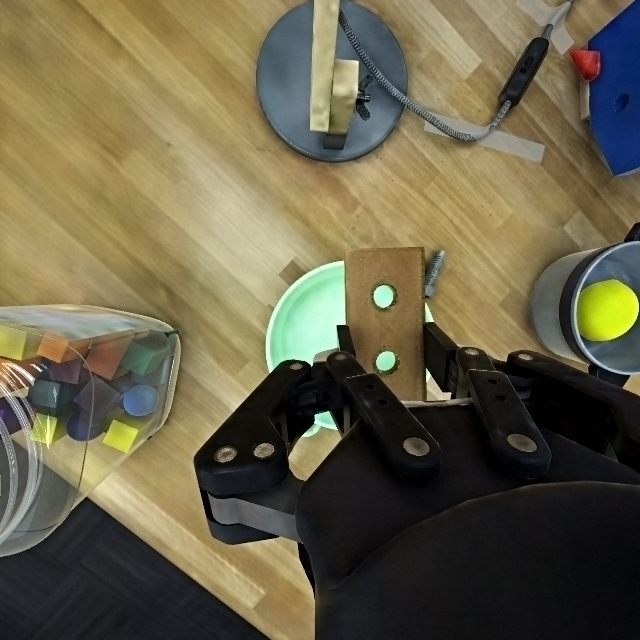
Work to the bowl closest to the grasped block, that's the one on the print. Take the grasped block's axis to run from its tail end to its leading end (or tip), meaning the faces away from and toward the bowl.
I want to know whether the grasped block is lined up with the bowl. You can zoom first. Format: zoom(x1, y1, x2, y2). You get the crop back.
zoom(160, 150, 530, 520)
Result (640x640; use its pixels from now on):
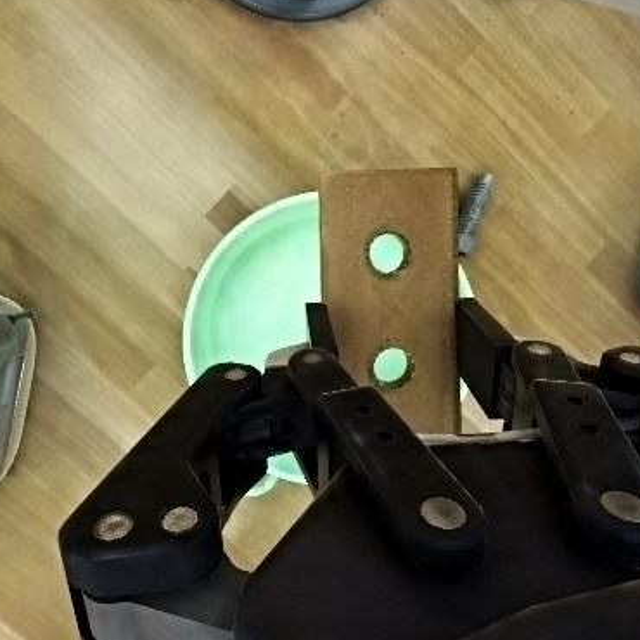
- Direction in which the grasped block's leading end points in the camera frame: [0.01, -0.05, 1.00]
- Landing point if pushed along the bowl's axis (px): (335, 288)
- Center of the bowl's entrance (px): (333, 342)
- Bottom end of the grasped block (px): (385, 310)
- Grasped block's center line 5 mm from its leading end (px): (388, 311)
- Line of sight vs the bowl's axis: 14°
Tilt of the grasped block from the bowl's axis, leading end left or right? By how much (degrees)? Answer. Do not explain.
4° right
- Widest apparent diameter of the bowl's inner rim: 285 px
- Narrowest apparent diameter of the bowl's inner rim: 278 px
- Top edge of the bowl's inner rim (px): (334, 197)
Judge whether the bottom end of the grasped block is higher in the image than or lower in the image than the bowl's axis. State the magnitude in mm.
28.2 mm higher
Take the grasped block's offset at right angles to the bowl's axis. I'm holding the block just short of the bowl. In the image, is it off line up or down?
up
